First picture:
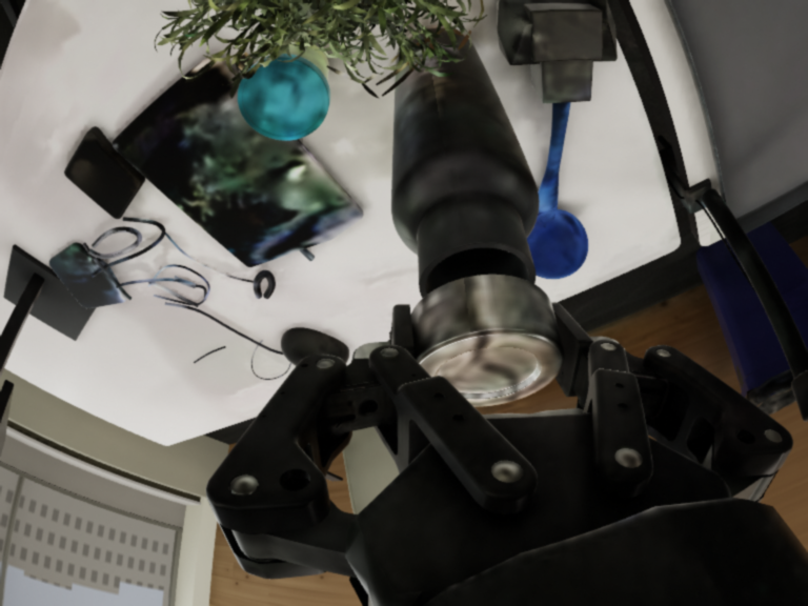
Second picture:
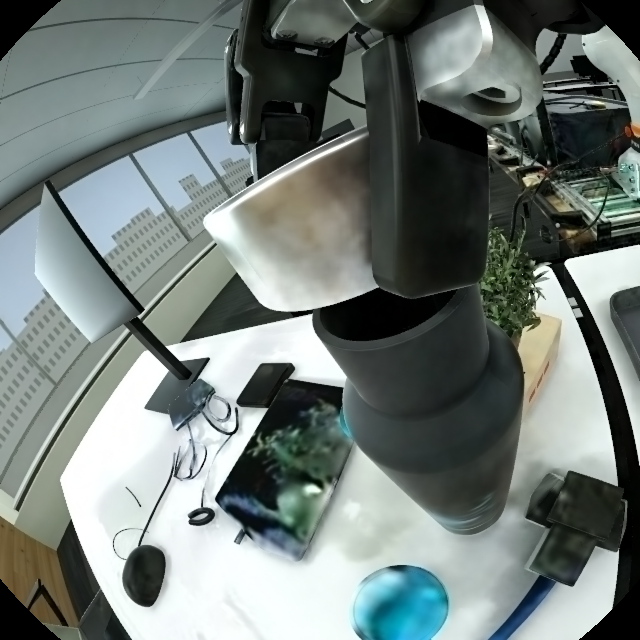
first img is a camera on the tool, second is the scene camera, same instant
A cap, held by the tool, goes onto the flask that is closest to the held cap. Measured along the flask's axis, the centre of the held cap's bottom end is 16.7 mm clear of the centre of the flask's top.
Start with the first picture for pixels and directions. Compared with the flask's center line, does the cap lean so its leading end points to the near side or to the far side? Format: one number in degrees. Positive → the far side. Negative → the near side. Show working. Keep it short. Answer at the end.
If it were straight, the cap would be seen about 56° from end-on
It's seen about 55° from end-on
Its rear end leans 56 - 55 = 1° to the near side, so its leading end points to the far side
So: 1
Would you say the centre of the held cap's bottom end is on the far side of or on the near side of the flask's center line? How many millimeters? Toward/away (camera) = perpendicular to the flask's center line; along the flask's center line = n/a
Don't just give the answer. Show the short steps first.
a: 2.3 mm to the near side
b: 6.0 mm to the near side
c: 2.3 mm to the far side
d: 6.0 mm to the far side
The first picture: leading end at (481, 322), flask at (478, 285)
The second picture: leading end at (354, 236), flask at (387, 283)
Let g be the gap along the axis, d the offset away from the first picture's camera, and s the offset to the right in the first picture
s ≈ -1.0 mm
In the first picture it looks 14.3 mm out along the axis: 0.77 g + 0.63 d = 14.3
In the second picture it looks 13.9 mm out along the axis: 0.86 g - 0.36 d - 0.37 s = 13.9
Solving: g = 16.7 mm, d = 2.3 mm
So: c
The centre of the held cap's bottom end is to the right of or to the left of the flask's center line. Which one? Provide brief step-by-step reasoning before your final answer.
Leading end at (481, 322), flask at (478, 285)
Gap along the axis ≈ 16.7 mm
Pushed straight on, it lands at (476, 289)
Its miss has a component of 2.4 px left
Scale that way ≈ 2.45 px/mm
Offset = 2.4 / 2.45 = 1.0 mm
So: Left
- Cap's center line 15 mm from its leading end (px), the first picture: (485, 355)
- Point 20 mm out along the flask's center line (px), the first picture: (484, 326)
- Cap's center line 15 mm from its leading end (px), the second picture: (326, 182)
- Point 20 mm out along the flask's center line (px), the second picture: (356, 220)
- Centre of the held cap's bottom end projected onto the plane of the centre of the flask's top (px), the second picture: (380, 288)
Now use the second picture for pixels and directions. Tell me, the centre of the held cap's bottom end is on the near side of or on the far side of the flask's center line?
Near side
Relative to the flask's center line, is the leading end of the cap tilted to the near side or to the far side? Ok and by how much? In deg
0 degrees
